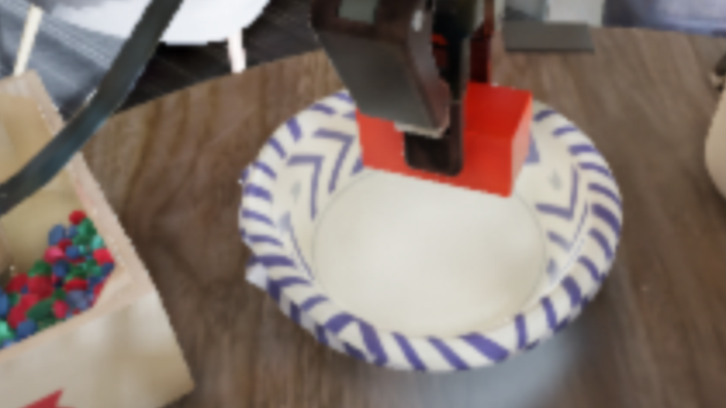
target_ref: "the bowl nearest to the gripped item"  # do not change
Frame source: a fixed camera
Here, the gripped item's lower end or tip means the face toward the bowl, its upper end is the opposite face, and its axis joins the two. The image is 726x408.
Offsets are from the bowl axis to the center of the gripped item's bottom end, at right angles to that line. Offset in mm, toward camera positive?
-10 mm
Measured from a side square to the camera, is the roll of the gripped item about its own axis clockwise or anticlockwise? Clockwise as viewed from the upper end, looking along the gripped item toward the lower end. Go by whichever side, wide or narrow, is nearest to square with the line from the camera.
clockwise
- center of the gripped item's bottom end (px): [446, 158]
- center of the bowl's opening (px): [434, 193]
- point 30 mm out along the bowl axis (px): [436, 138]
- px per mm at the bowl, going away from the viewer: 1.9
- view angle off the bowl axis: 42°
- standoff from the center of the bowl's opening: 10 mm
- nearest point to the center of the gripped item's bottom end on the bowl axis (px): [435, 175]
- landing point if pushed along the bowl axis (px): [445, 176]
